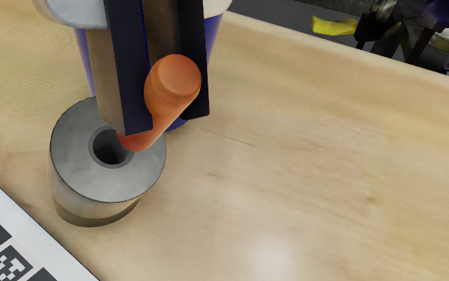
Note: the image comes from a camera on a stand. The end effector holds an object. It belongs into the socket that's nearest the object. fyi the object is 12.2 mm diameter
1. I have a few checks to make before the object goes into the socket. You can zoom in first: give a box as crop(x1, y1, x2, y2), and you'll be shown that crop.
crop(60, 60, 240, 240)
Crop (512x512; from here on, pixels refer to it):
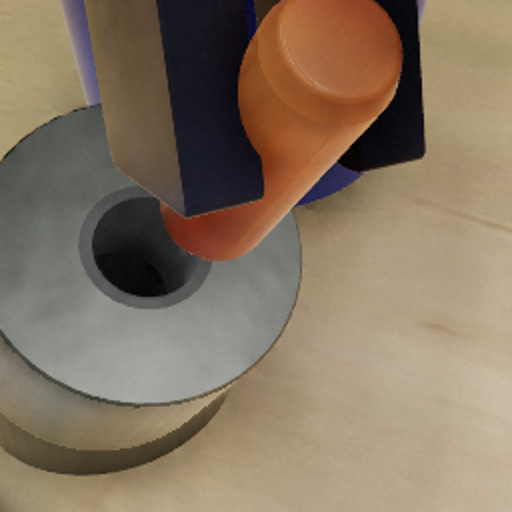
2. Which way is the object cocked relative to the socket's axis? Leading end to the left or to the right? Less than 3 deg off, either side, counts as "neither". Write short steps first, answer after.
Leading end at (214, 211)
30 mm back along its center line: (294, 103)
If it were straight, that would be at (292, 98)
The difference has a component of 2.7 px to the right
At about 11.09 px/mm, that's 2.7 / 11.09 = 0.2 mm
Its back end leans asin(0.2 / 30) = 0° that way
=> neither
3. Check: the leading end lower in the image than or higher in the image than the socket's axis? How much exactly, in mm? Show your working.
Leading end at (214, 211), socket at (147, 246)
Gap along the axis ≈ 25.7 mm
Pushed straight in, it lands at (169, 276)
Its miss has a component of 26.4 px toward the bottom of the picture
Scale that way ≈ 7.12 px/mm
Offset = 26.4 / 7.12 = 3.7 mm
=> 3.7 mm lower
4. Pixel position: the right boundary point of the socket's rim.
(201, 254)
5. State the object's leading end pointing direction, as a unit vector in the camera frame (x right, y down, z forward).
[-0.44, 0.31, 0.84]
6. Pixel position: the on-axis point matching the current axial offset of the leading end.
(189, 176)
